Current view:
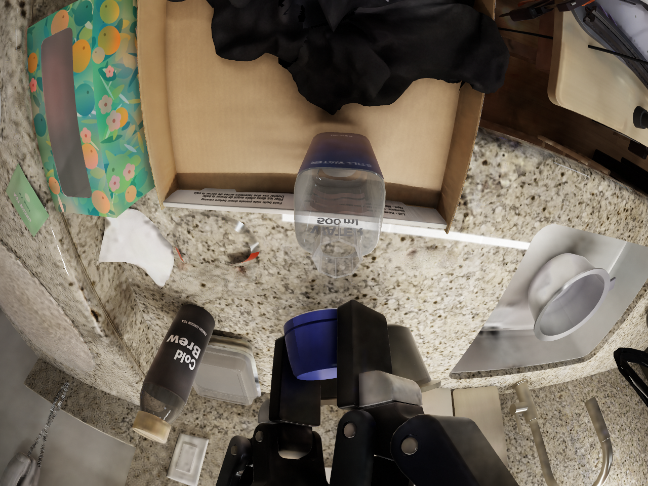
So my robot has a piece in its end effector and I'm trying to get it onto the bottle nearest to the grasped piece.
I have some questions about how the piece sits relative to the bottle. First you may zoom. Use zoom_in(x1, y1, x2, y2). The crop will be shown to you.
zoom_in(210, 210, 430, 430)
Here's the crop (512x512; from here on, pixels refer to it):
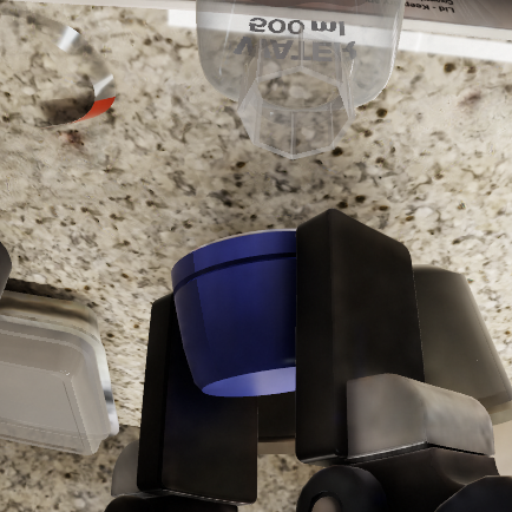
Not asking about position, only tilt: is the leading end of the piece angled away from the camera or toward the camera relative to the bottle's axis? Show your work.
If it were straight, the piece would be seen about 50° from end-on
It's seen about 70° from end-on
Its tail end leans 70 - 50 = 20° away from the camera, so its leading end points toward the camera
So: toward
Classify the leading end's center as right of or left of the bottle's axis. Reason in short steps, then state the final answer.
Leading end at (260, 262), bottle at (296, 115)
Gap along the axis ≈ 41.5 mm
Pushed straight on, it lands at (270, 117)
Its miss has a component of 25.7 px left
Scale that way ≈ 4.54 px/mm
Offset = 25.7 / 4.54 = 5.7 mm
So: left
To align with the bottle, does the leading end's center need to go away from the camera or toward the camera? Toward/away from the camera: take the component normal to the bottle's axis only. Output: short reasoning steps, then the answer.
Leading end at (260, 262), bottle at (296, 115)
Gap along the axis ≈ 41.5 mm
Pushed straight on, it lands at (270, 117)
Its miss has a component of 2.8 px away from the camera
Scale that way ≈ 3.6 px/mm
Offset = 2.8 / 3.6 = 0.8 mm
So: toward
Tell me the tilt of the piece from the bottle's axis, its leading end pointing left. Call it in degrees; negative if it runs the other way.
+11
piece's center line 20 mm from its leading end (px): (276, 373)
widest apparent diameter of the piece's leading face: 180 px
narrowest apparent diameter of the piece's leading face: 61 px
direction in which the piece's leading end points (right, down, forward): [-0.13, -0.81, 0.58]
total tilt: 23 degrees
